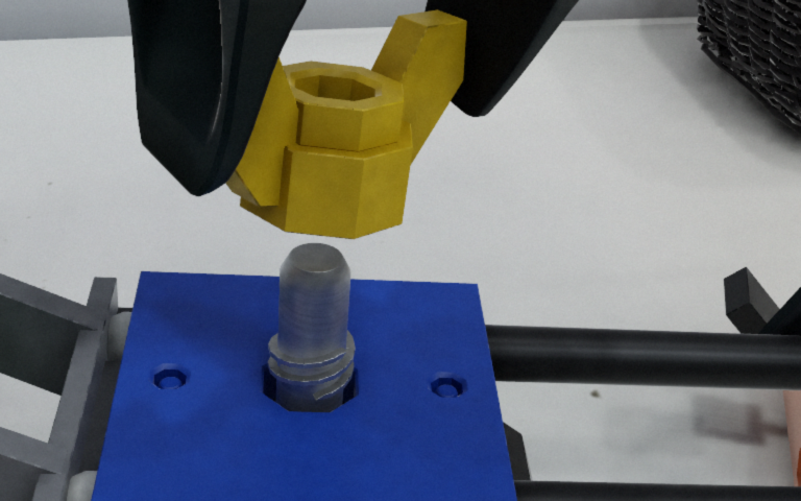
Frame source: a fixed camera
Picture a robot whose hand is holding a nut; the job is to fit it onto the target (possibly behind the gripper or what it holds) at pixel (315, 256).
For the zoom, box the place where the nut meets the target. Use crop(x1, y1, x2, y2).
crop(150, 0, 490, 340)
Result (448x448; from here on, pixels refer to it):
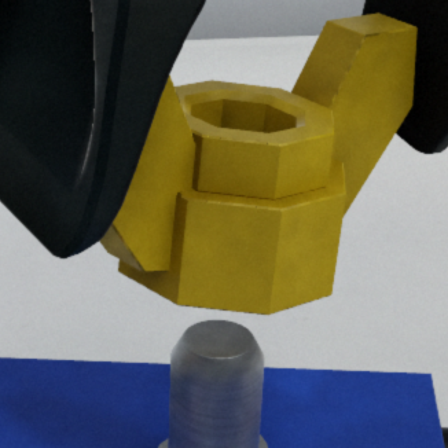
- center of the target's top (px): [218, 338]
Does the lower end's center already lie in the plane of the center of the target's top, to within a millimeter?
no
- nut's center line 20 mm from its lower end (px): [239, 152]
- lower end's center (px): [226, 268]
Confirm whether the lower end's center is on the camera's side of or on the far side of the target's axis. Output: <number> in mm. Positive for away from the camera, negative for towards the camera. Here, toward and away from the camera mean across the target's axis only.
-3.5
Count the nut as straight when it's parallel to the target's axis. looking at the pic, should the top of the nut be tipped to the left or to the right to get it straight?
left
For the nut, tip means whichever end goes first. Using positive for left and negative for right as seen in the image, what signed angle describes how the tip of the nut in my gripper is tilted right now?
3°
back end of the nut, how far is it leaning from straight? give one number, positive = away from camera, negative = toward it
+7°
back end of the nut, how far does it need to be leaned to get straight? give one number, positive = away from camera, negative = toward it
-7°
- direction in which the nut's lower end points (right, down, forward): [-0.13, 0.90, 0.43]
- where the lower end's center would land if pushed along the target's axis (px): [222, 349]
